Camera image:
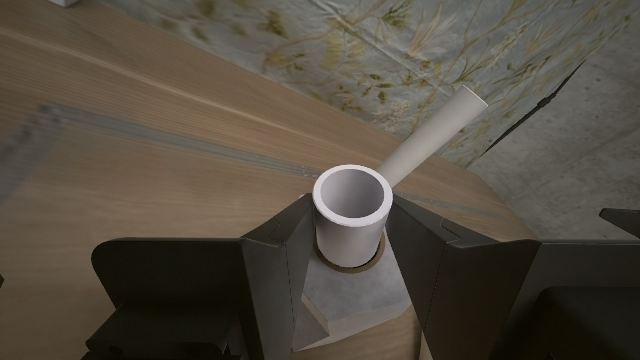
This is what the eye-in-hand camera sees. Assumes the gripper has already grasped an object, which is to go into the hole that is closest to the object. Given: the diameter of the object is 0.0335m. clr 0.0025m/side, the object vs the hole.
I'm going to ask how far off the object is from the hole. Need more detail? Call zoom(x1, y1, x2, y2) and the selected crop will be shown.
zoom(240, 140, 410, 310)
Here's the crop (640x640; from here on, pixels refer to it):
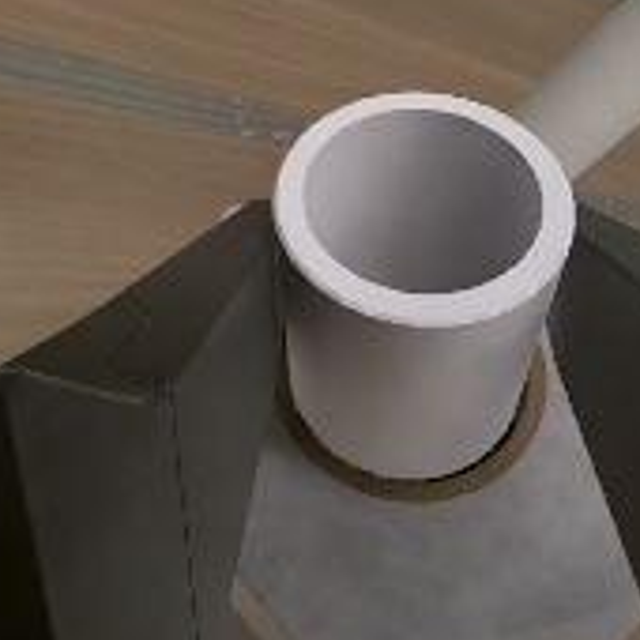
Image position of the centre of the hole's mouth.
[406, 363]
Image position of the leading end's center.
[403, 367]
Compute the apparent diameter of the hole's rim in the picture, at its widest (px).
242
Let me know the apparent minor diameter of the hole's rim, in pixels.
217
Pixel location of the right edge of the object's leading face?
[518, 379]
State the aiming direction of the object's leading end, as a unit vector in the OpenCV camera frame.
[0.04, 0.67, 0.74]
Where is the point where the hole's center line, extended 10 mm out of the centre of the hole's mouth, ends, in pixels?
[409, 331]
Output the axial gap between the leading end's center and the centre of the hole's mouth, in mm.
9.5
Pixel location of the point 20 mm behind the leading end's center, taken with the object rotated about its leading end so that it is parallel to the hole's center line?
[407, 293]
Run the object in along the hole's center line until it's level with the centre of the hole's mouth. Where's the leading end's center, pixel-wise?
[401, 396]
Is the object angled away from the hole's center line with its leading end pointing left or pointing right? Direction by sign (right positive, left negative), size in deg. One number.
-1
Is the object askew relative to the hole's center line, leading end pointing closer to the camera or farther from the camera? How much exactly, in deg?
0°
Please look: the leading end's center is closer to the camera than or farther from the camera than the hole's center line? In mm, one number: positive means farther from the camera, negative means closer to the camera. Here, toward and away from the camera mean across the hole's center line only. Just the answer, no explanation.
-5.7
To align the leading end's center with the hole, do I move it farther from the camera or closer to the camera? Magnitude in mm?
5.7 mm farther
